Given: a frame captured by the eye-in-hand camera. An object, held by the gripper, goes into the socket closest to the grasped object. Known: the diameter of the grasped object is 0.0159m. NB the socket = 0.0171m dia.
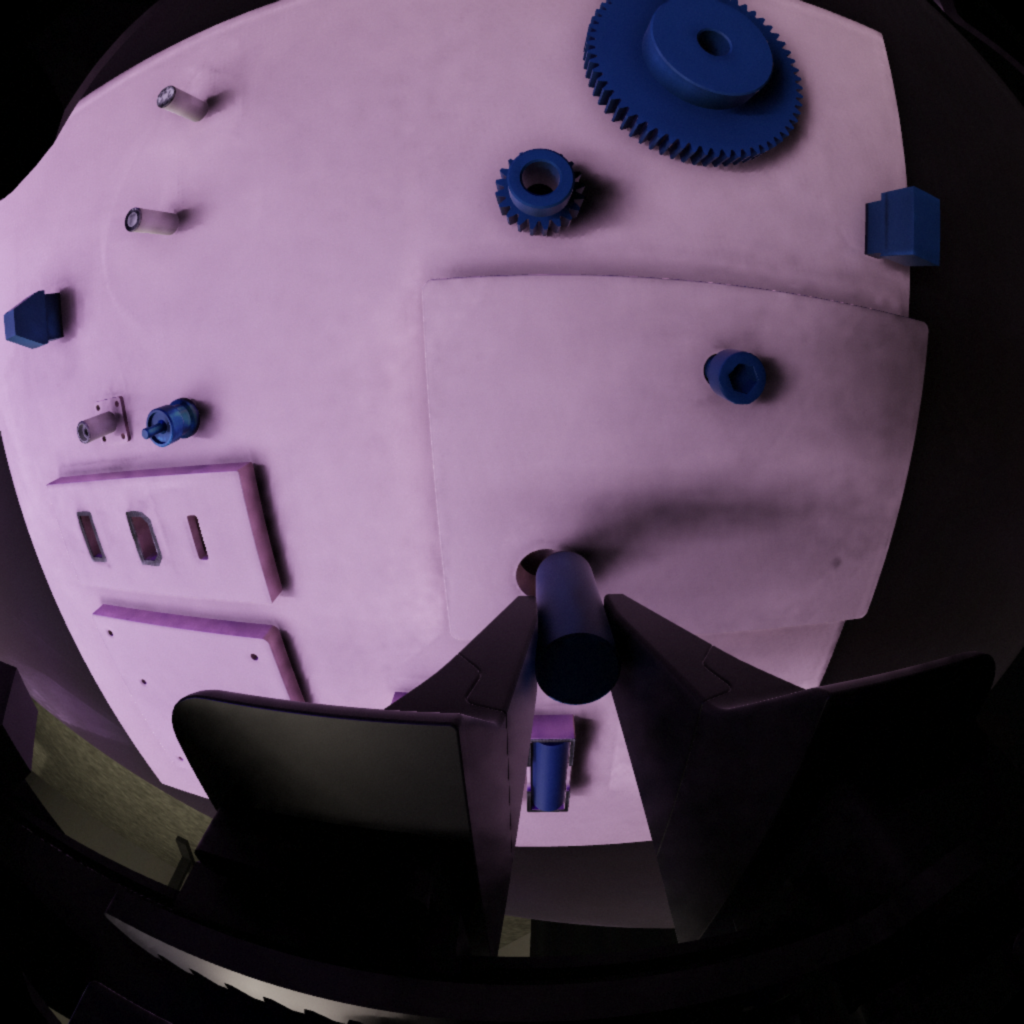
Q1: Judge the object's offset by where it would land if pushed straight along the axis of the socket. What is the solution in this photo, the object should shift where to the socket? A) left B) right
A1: A

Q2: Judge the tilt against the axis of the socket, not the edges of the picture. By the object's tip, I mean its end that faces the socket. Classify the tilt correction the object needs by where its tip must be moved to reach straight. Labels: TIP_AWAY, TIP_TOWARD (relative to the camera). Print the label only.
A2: TIP_TOWARD

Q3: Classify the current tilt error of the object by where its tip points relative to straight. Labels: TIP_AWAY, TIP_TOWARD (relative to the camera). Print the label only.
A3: TIP_AWAY

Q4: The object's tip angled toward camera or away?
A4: away

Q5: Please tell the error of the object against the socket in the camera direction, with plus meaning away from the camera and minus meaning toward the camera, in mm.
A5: -1.7 mm

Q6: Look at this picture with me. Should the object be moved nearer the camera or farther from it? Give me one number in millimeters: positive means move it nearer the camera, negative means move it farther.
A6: -1.7 mm

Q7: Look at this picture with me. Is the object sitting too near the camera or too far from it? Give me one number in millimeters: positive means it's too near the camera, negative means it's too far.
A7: +1.7 mm
